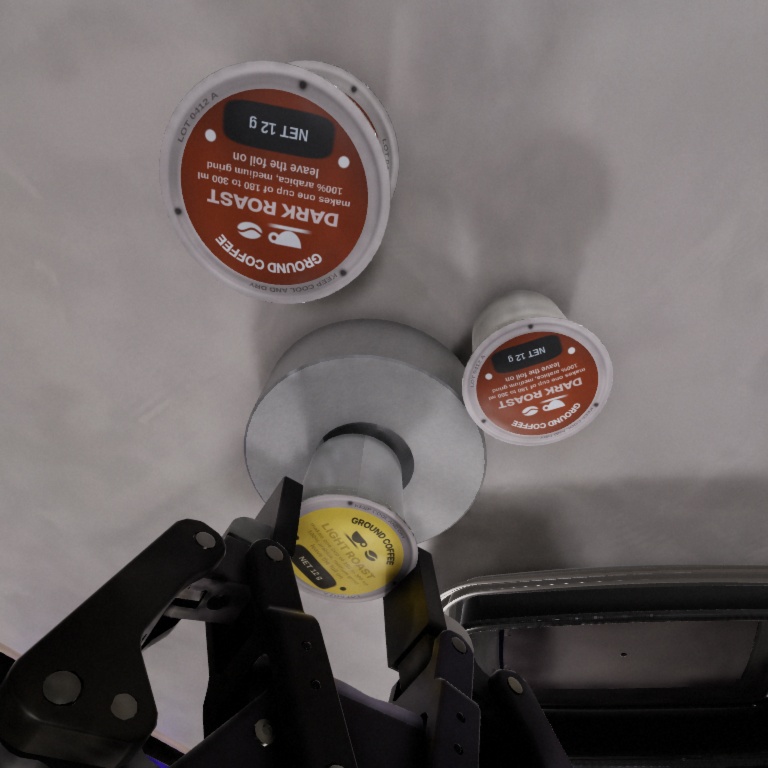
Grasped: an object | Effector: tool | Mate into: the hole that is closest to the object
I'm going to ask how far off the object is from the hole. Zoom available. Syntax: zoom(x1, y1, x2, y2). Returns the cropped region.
zoom(220, 370, 460, 610)
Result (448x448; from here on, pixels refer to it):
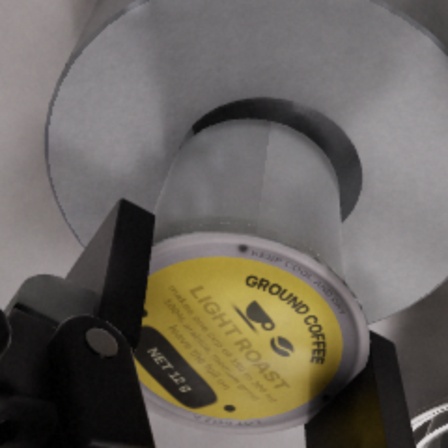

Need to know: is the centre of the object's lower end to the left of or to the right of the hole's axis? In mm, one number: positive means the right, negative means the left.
-2.8

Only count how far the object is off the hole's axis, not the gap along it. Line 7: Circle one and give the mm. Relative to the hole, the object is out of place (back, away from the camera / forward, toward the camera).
Back, away from the camera, 3.0 mm

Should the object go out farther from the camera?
No

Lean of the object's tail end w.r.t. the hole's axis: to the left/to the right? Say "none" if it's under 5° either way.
none
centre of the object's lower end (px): (254, 186)
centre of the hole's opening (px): (268, 175)
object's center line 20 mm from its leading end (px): (244, 248)
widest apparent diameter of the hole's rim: 187 px
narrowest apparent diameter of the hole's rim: 148 px
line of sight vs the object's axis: 38.9°
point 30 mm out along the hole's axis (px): (254, 272)
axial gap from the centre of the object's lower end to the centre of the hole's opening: 0.6 mm
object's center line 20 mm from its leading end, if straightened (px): (243, 248)
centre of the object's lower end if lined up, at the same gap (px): (268, 177)
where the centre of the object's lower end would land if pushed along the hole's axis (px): (254, 184)
